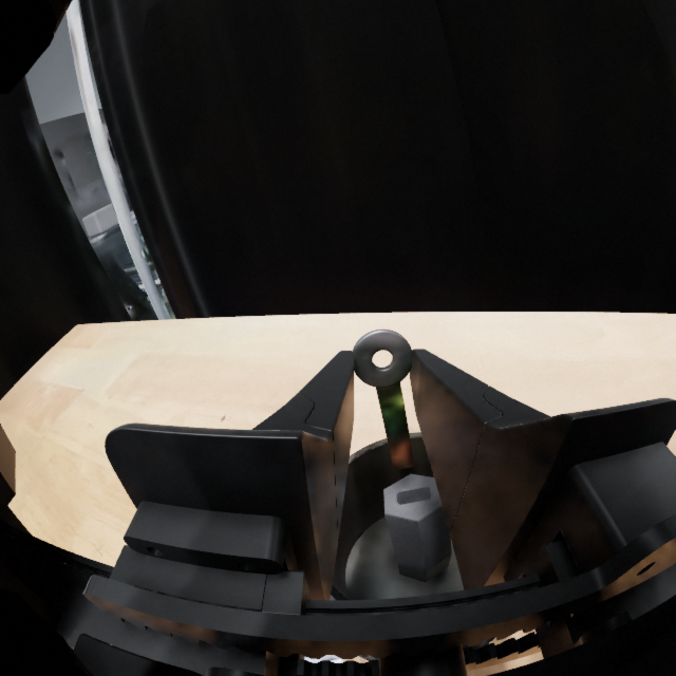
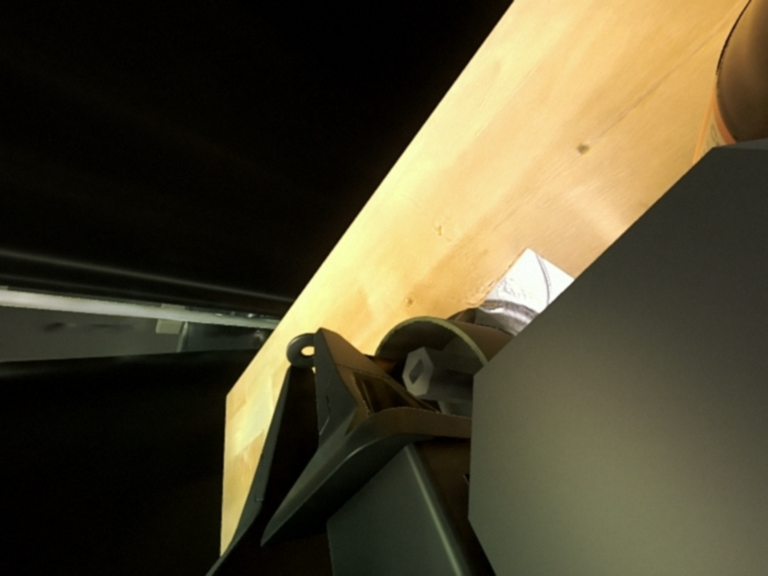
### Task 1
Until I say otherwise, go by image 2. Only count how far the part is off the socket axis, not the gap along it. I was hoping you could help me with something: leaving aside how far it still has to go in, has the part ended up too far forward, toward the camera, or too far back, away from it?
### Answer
back

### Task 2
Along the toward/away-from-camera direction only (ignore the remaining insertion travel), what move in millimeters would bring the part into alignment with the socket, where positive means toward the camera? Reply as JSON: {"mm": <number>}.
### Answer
{"mm": 3.1}
